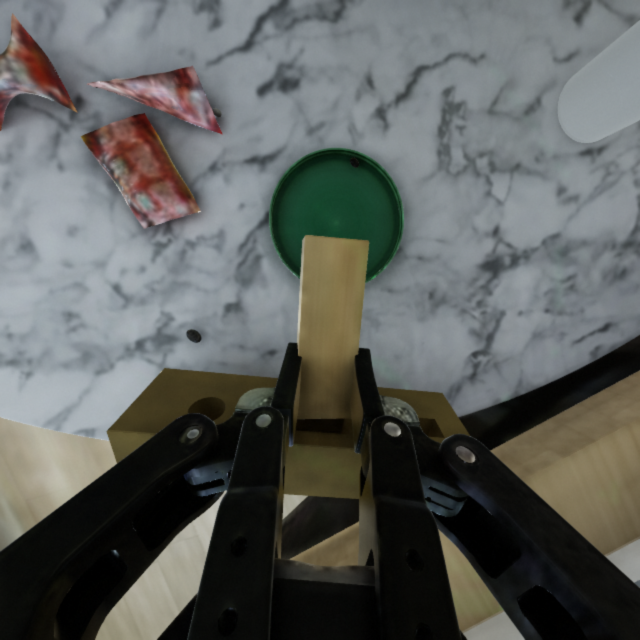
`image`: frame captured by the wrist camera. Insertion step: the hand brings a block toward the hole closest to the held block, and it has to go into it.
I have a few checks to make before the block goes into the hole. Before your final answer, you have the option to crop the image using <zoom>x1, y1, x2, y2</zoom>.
<zoom>170, 170, 480, 480</zoom>
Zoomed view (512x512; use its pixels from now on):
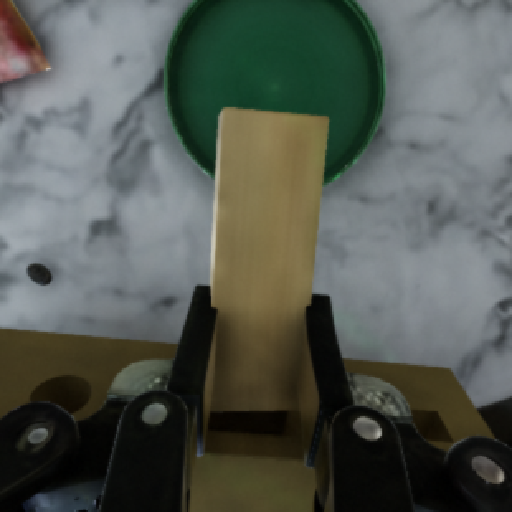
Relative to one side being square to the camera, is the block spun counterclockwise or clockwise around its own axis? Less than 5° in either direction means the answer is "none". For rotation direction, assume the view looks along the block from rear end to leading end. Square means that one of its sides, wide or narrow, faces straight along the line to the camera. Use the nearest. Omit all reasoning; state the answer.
Counterclockwise
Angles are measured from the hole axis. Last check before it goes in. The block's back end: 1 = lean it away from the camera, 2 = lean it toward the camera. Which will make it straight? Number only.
2
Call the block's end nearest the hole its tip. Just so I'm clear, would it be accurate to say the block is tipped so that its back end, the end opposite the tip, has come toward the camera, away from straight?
No
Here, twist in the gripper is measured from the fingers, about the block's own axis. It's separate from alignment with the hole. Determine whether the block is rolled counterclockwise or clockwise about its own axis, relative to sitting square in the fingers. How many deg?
Counterclockwise, 9°
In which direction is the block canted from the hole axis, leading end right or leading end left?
Right
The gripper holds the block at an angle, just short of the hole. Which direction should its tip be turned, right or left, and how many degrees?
Left, 4 degrees
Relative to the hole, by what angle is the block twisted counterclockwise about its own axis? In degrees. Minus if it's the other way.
6
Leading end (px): [250, 397]
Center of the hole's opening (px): [248, 410]
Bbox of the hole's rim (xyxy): [198, 386, 297, 437]
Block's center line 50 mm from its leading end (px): [263, 218]
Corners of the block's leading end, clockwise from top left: [204, 384], [288, 383], [300, 411], [206, 412]
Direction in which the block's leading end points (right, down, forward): [-0.07, 0.98, 0.18]
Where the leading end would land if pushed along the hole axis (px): [248, 408]
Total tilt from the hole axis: 14°
